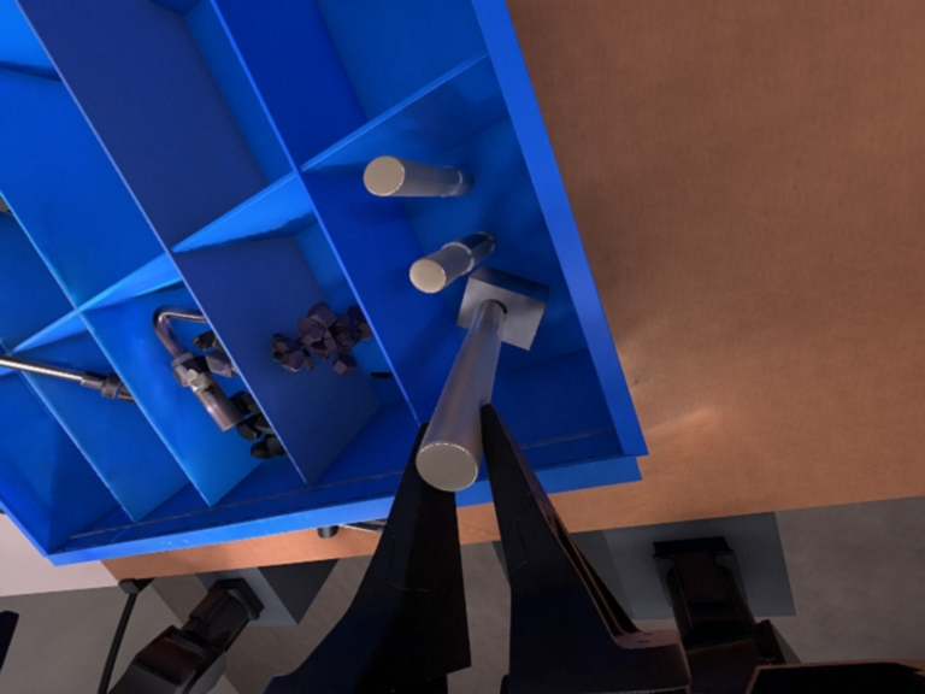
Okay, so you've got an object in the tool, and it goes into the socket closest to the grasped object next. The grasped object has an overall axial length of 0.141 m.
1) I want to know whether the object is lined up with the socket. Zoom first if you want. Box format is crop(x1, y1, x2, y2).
crop(410, 270, 540, 400)
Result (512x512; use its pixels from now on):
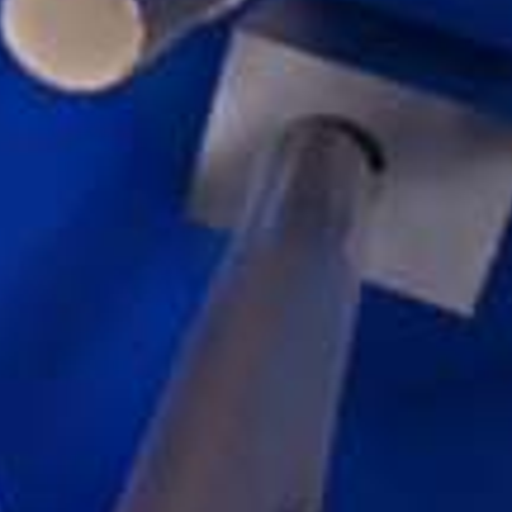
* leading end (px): (315, 172)
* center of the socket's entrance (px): (327, 170)
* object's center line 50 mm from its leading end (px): (280, 294)
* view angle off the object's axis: 19°
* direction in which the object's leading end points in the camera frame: [0.15, -0.40, 0.91]
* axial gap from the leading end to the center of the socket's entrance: 16 mm
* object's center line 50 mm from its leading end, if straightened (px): (245, 282)
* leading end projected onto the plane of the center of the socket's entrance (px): (331, 146)
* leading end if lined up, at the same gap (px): (311, 198)

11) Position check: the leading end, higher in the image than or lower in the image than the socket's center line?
higher

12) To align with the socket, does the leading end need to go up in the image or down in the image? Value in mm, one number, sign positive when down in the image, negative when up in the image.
4

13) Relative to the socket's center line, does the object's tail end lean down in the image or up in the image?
down

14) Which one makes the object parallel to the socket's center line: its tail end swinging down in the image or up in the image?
up
